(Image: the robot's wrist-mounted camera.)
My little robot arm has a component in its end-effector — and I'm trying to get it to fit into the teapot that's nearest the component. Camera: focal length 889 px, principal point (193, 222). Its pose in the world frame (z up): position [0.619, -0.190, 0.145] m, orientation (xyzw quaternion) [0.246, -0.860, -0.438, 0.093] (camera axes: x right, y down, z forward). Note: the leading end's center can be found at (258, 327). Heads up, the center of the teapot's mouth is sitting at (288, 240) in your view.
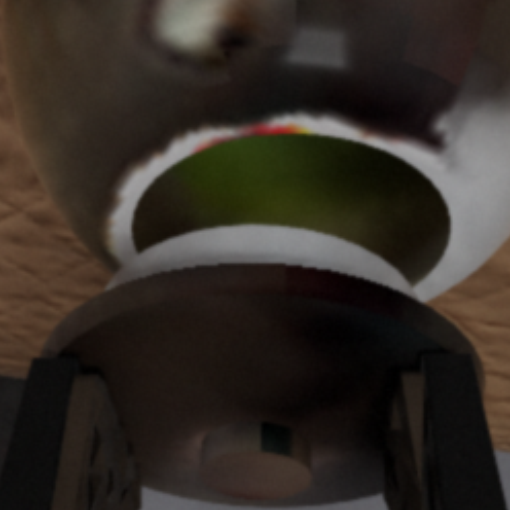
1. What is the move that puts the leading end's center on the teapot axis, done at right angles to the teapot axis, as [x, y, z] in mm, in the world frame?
[-5.8, 2.3, 0.0]

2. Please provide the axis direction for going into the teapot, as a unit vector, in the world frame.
[0.00, 0.00, -1.00]

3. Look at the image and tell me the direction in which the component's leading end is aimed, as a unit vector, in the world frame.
[-0.04, 0.05, -1.00]

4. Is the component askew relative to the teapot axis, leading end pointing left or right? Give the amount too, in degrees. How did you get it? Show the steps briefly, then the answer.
Leading end at (258, 327)
10 mm back along its center line: (256, 408)
If it were straight, that would be at (257, 411)
The difference has a component of 0.5 px left
At about 9.65 px/mm, that's 0.5 / 9.65 = 0.1 mm
Its back end leans asin(0.1 / 10) = 1° that way, so its leading end points right
=> right, 1°

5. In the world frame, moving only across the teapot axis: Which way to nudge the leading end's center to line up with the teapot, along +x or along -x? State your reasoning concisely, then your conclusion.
Move right ≈ 3.5 mm, along [-0.82, -0.57, 0.00]
Move farther from the camera ≈ 5.1 mm, along [-0.57, 0.82, 0.00]
x: 3.5 × -0.82 + 5.1 × -0.57 = -5.8 mm
=> -x

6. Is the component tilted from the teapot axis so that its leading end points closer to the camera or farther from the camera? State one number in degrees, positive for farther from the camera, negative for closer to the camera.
4

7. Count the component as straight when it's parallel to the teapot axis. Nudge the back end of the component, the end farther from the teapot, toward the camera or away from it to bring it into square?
Away from it

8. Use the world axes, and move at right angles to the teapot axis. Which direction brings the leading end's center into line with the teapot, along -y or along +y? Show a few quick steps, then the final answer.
Move right ≈ 3.5 mm, along [-0.82, -0.57, 0.00]
Move farther from the camera ≈ 5.1 mm, along [-0.57, 0.82, 0.00]
y: 3.5 × -0.57 + 5.1 × 0.82 = 2.2 mm
=> +y

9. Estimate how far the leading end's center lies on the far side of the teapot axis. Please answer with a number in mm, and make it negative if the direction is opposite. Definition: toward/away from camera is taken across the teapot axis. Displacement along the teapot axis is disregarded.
-5.1
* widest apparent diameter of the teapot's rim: 320 px
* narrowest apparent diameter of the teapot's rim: 188 px
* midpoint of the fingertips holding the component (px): (255, 432)
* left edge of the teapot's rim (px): (131, 239)
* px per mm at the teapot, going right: 8.0
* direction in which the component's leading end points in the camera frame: [0.07, -0.76, 0.65]
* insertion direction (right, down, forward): [0.06, -0.80, 0.60]
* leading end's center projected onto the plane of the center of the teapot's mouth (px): (260, 215)
